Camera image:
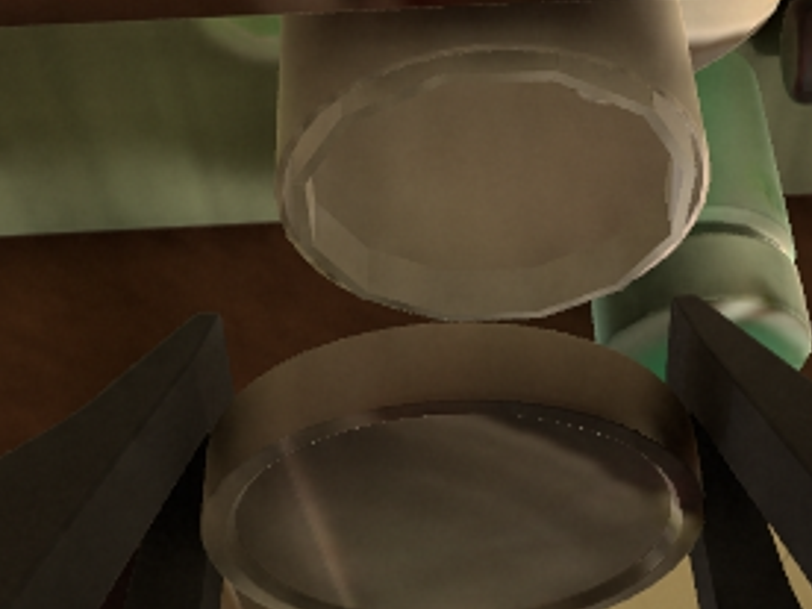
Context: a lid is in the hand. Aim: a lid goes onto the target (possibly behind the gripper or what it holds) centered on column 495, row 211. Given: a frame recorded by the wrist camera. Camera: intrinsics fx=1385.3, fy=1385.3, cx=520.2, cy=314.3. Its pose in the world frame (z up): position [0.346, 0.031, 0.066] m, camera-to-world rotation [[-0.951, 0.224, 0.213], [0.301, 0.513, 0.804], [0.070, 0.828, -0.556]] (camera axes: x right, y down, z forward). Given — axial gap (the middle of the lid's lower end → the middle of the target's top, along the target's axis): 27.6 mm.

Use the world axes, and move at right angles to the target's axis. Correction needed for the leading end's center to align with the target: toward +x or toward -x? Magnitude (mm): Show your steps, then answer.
Move to the right ≈ 6.4 mm, along [-0.96, 0.30, 0.00]
Move further from the camera ≈ -9.1 mm, along [0.30, 0.96, 0.00]
x: 6.4 × -0.96 + -9.1 × 0.3 = -8.9 mm
Answer: 8.9 mm -x
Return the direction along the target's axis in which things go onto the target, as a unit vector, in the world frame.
[0.00, 0.00, -1.00]
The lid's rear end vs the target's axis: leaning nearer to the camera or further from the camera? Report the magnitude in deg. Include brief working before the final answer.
Leading end at (453, 464)
10 mm back along its center line: (456, 546)
If it were straight, that would be at (457, 548)
The difference has a component of 2.1 px nearer to the camera
At about 3.98 px/mm, that's 2.1 / 3.98 = 0.5 mm
Its rear end leans asin(0.5 / 10) = 3° that way, so its leading end points further from the camera
Answer: 3 degrees nearer
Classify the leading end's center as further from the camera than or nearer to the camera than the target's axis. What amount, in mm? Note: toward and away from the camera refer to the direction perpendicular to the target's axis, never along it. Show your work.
Leading end at (453, 464), target at (495, 211)
Gap along the axis ≈ 27.6 mm
Pushed straight on, it lands at (443, 261)
Its miss has a component of 46.7 px further from the camera
Scale that way ≈ 5.13 px/mm
Offset = 46.7 / 5.13 = 9.1 mm
Answer: 9.1 mm further
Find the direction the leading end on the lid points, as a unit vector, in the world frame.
[0.01, 0.05, -1.00]
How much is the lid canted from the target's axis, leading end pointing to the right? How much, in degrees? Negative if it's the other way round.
0
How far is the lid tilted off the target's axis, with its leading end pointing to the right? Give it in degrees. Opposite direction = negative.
0
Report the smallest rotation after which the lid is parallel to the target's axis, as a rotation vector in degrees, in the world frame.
[-3, 0, 0]
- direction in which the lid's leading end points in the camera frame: [-0.06, -0.80, 0.60]
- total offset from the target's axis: 11.2 mm
